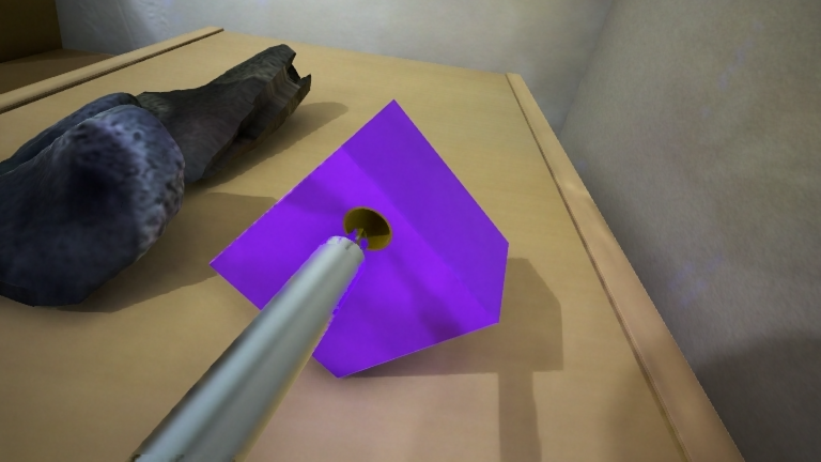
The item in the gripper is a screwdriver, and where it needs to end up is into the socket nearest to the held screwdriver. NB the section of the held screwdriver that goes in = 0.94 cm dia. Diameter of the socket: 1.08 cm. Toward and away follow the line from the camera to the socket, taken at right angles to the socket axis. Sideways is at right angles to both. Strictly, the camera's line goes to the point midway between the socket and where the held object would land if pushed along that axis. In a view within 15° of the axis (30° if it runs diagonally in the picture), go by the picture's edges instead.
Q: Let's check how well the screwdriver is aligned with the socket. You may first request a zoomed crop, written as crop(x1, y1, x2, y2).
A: crop(190, 100, 400, 310)
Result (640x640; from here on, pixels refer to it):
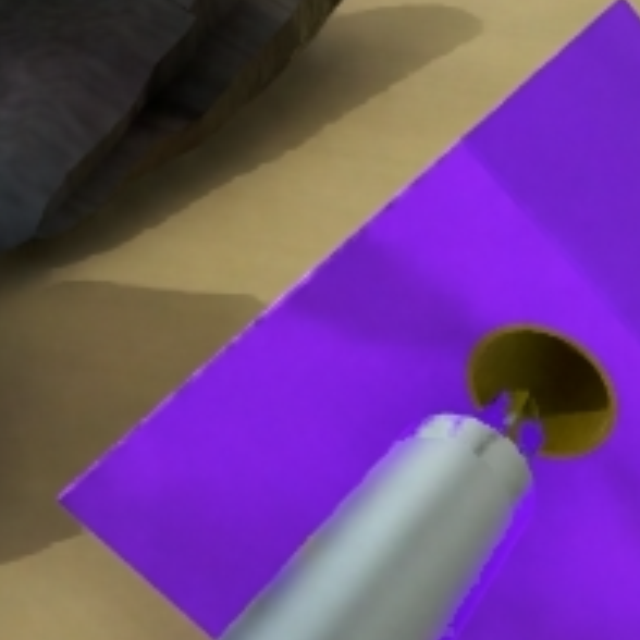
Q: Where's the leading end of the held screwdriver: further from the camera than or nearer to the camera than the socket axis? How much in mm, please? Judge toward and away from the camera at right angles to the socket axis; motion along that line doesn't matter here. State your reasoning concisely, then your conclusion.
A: Leading end at (526, 396), socket at (540, 393)
Gap along the axis ≈ 4.6 mm
Pushed straight in, it lands at (550, 361)
Its miss has a component of 31.8 px nearer to the camera
Scale that way ≈ 10.37 px/mm
Offset = 31.8 / 10.37 = 3.1 mm
Answer: nearer, 3.1 mm
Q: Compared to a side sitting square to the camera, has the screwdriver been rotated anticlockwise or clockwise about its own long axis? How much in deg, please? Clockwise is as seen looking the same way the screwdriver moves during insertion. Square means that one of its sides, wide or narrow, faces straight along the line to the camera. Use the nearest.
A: clockwise, 14 degrees
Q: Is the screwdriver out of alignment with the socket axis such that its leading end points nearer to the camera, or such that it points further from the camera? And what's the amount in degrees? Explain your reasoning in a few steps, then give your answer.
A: If it were straight, the screwdriver would be seen about 42° from end-on
It's seen about 34° from end-on
Its rear end leans 42 - 34 = 8° nearer to the camera, so its leading end points further from the camera
Answer: further, 8 degrees
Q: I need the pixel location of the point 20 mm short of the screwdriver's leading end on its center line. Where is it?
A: (402, 558)
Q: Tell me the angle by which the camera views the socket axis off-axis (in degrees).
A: 41 degrees
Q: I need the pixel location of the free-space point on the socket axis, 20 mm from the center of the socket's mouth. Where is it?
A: (421, 573)
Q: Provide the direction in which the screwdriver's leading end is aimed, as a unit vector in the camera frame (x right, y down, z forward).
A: [0.23, -0.44, 0.87]
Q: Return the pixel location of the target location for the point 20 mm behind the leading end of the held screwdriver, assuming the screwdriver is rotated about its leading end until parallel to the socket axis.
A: (393, 592)
